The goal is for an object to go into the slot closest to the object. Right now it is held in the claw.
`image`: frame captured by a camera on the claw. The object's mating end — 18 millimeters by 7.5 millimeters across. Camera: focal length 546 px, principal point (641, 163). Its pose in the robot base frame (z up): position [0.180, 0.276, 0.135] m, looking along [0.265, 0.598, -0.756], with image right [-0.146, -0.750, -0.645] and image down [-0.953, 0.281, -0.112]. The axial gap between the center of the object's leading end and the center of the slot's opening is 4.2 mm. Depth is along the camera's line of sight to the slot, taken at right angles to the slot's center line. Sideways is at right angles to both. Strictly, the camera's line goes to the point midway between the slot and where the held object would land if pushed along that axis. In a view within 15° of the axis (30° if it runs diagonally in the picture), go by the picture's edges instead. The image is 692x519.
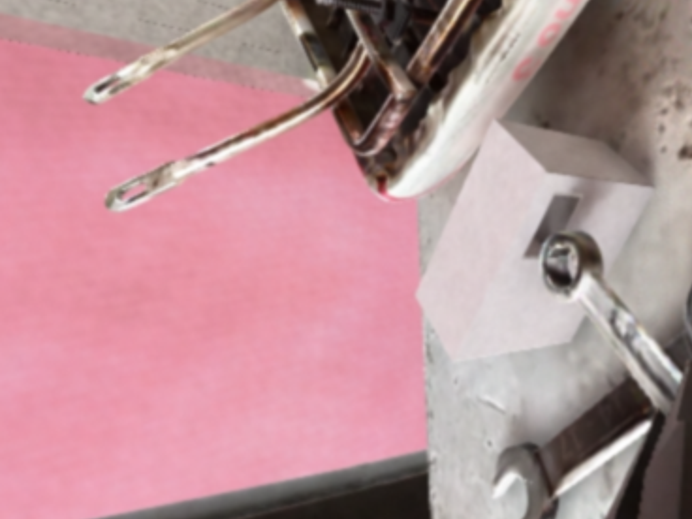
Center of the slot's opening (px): (552, 226)
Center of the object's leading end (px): (553, 243)
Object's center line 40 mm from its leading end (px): (642, 352)
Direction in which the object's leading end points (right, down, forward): [-0.61, -0.54, 0.58]
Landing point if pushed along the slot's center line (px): (545, 234)
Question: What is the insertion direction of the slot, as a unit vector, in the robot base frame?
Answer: [0.73, 0.68, 0.00]
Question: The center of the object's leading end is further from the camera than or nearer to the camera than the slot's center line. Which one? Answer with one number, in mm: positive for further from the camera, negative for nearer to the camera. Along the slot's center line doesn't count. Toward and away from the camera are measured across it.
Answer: 0.7
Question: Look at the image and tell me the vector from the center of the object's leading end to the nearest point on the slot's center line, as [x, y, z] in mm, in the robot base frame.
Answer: [1.9, -2.0, -1.0]
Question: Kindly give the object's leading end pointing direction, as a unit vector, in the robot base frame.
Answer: [0.76, 0.65, 0.02]
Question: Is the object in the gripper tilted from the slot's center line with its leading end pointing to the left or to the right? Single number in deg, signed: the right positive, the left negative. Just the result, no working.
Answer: 1
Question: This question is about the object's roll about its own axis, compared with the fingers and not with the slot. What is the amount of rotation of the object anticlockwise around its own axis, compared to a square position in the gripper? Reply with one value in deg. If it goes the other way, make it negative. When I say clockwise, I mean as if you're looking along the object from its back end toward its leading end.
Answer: 6
